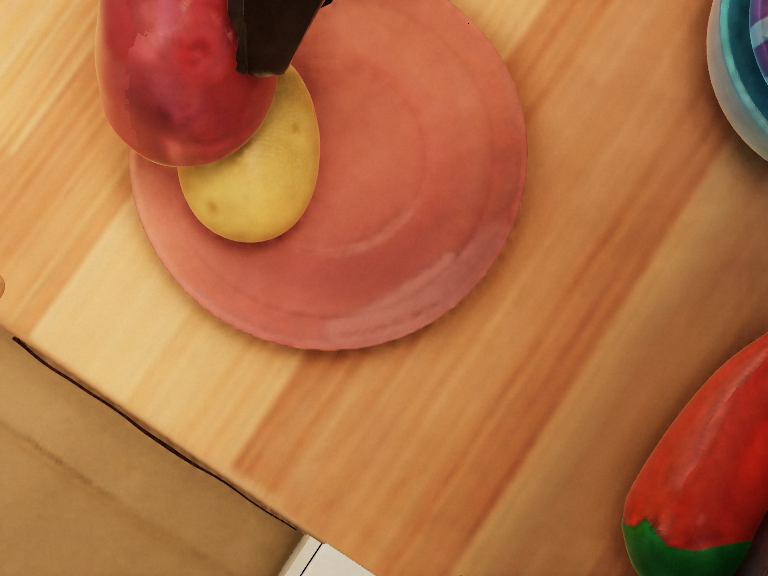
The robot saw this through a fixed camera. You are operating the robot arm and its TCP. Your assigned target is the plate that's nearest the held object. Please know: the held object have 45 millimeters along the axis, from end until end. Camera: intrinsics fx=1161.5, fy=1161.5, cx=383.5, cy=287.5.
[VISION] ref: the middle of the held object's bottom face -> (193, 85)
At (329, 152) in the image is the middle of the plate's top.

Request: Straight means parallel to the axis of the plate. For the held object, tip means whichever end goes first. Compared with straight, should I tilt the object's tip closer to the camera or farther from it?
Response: Farther from the camera.
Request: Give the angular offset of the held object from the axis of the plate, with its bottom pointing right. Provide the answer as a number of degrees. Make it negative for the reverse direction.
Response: -4.8
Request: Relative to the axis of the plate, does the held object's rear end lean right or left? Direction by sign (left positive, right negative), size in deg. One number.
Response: -4.8
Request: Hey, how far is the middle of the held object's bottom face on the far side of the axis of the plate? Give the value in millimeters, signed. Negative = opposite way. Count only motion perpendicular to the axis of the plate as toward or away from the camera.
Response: 12.0
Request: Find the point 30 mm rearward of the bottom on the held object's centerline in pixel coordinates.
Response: (182, 10)
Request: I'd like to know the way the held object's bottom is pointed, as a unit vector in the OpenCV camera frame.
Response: [-0.09, 0.32, 0.94]
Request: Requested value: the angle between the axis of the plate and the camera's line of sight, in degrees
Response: 15.1 degrees
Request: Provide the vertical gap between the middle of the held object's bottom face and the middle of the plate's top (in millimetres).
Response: 33.8 mm
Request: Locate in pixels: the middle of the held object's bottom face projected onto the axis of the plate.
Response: (328, 112)
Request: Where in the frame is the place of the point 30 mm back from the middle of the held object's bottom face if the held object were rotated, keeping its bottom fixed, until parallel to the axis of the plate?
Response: (173, 35)
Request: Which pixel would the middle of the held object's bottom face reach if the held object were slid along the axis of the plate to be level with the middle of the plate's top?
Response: (210, 129)
